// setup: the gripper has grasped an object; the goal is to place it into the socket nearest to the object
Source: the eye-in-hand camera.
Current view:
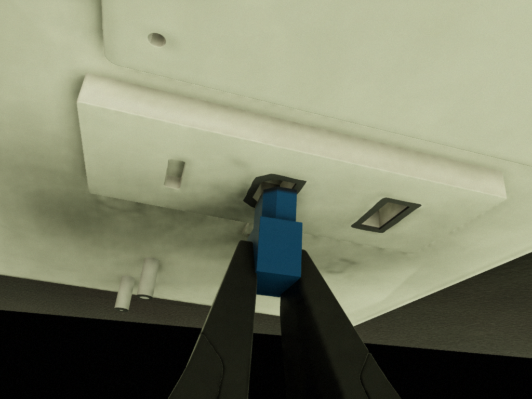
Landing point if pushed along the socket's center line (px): [274, 191]
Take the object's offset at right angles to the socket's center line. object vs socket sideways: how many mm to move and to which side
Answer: 1 mm, left
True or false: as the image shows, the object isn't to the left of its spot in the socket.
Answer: True
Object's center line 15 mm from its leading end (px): [271, 248]
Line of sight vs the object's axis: 63 degrees
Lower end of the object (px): [273, 200]
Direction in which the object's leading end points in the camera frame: [0.06, -0.89, 0.45]
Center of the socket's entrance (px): [271, 194]
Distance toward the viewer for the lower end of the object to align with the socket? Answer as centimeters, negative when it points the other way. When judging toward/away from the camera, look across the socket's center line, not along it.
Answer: -0.2
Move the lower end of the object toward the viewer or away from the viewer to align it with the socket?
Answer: Away
